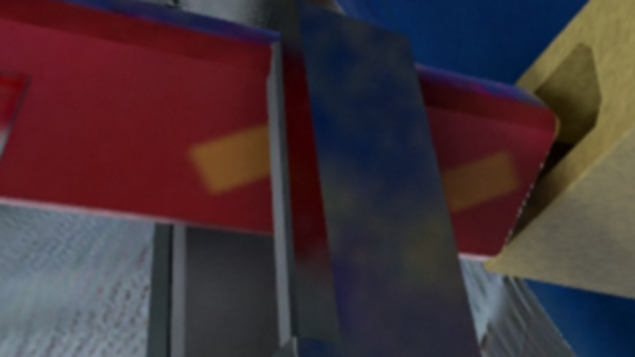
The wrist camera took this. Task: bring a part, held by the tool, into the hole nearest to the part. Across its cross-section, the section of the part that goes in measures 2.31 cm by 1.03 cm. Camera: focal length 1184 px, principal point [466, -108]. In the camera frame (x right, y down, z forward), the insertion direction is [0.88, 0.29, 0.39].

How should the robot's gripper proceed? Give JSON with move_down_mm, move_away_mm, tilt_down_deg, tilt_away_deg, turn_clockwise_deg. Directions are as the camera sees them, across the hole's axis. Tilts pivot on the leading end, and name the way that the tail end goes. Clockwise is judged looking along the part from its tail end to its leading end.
{"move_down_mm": -7.4, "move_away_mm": -0.1, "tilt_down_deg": -2, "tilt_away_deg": 11, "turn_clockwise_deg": 30}

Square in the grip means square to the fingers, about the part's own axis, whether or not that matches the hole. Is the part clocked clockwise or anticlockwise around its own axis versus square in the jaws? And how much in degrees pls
anticlockwise, 25°

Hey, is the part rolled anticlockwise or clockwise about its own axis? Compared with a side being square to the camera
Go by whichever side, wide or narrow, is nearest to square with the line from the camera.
clockwise

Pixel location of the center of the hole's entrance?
[545, 126]

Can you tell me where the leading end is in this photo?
[519, 177]

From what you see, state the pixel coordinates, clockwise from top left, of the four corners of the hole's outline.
[588, 32], [605, 116], [503, 217], [494, 135]

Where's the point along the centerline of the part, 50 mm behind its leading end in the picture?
[184, 118]

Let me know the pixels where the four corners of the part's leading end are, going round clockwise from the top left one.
[535, 90], [571, 122], [503, 266], [471, 228]

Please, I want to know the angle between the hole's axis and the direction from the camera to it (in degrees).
61°

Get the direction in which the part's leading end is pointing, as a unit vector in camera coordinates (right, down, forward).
[0.79, 0.27, 0.55]

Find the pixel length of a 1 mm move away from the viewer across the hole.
3.6

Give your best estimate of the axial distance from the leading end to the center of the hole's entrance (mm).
2.3 mm

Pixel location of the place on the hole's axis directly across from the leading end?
[531, 123]

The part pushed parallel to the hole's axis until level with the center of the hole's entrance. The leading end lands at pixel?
[533, 180]
